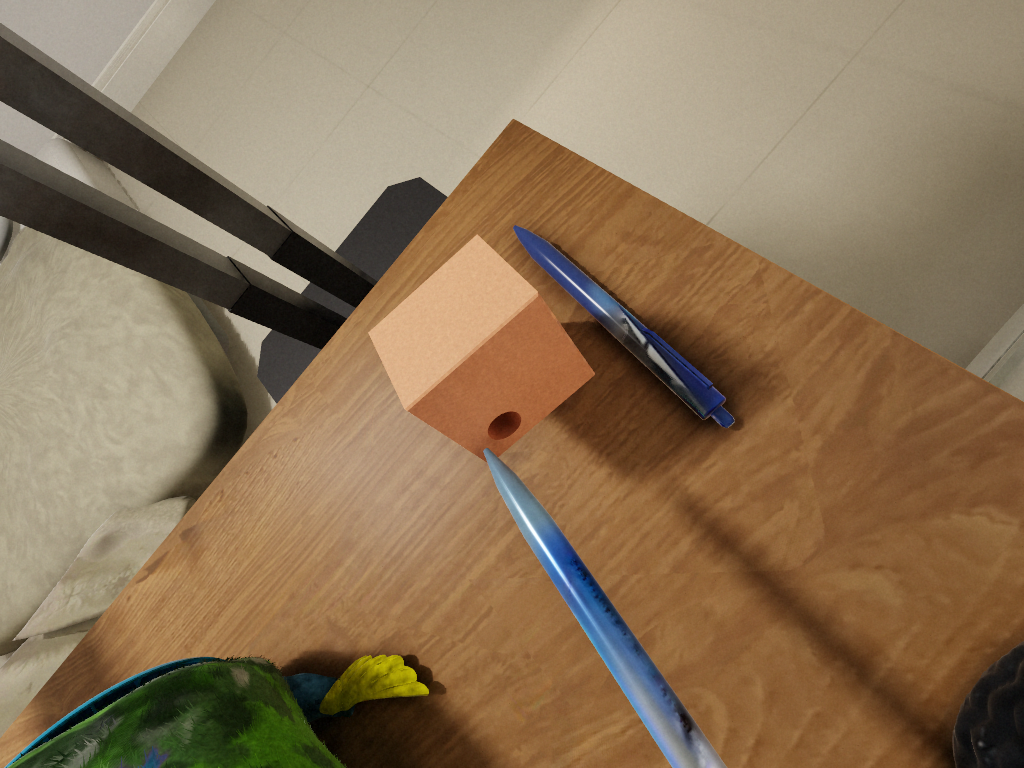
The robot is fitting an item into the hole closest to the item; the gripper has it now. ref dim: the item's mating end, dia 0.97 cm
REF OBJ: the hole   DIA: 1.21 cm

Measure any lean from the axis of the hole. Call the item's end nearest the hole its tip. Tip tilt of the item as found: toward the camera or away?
As found, the tip is tilted 8° toward the camera.
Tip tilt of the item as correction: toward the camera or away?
As correction, the tip should be tilted 8° away from the camera.
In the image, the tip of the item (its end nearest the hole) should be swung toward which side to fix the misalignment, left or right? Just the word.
right
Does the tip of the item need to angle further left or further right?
Further right
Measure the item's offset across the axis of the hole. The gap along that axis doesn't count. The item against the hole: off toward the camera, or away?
away
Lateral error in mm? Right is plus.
-9.3 mm
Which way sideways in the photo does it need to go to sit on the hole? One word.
right
